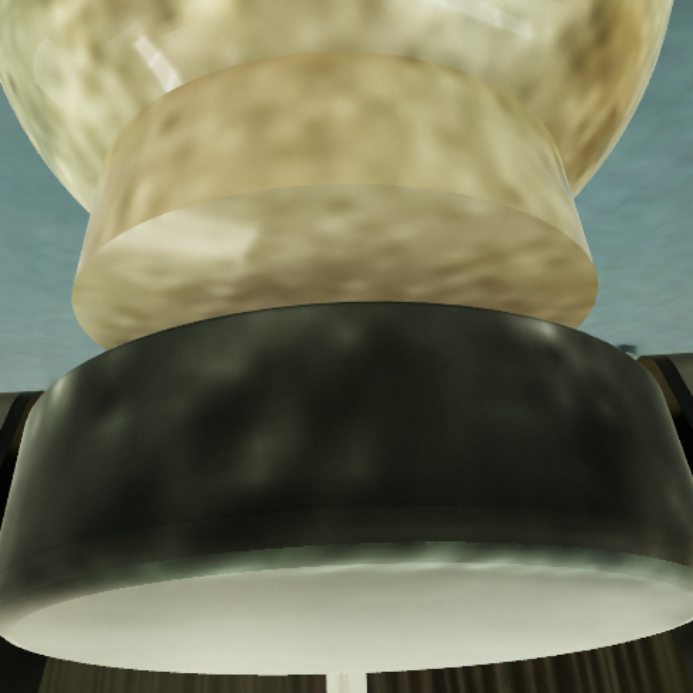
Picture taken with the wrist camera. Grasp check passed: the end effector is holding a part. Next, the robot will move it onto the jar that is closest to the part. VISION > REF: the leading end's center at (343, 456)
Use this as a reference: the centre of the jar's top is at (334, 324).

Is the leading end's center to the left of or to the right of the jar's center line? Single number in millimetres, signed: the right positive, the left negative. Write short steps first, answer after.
Leading end at (343, 456), jar at (334, 324)
Gap along the axis ≈ 12.3 mm
Pushed straight on, it lands at (339, 347)
Its miss has a component of 4.8 px to the right
Scale that way ≈ 8.95 px/mm
Offset = 4.8 / 8.95 = 0.5 mm
Answer: 0.5

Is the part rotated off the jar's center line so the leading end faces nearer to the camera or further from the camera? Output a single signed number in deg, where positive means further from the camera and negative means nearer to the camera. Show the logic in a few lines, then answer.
Leading end at (343, 456)
10 mm back along its center line: (349, 558)
If it were straight, that would be at (347, 560)
The difference has a component of 1.3 px nearer to the camera
At about 1.07 px/mm, that's 1.3 / 1.07 = 1.2 mm
Its rear end leans asin(1.2 / 10) = 7° that way, so its leading end points further from the camera
Answer: 7

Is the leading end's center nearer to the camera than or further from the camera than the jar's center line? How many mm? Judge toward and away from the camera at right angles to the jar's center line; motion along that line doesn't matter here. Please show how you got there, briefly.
Leading end at (343, 456), jar at (334, 324)
Gap along the axis ≈ 12.3 mm
Pushed straight on, it lands at (339, 347)
Its miss has a component of 23.9 px further from the camera
Scale that way ≈ 3.34 px/mm
Offset = 23.9 / 3.34 = 7.2 mm
Answer: further, 7.2 mm

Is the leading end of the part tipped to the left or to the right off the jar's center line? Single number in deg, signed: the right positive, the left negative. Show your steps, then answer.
Leading end at (343, 456)
10 mm back along its center line: (349, 558)
If it were straight, that would be at (347, 560)
The difference has a component of 1.7 px to the right
At about 10.1 px/mm, that's 1.7 / 10.1 = 0.2 mm
Its rear end leans asin(0.2 / 10) = 1° that way, so its leading end points to the left
Answer: -1

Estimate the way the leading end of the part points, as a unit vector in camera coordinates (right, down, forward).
[-0.03, -0.79, 0.62]

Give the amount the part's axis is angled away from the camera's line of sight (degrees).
71°
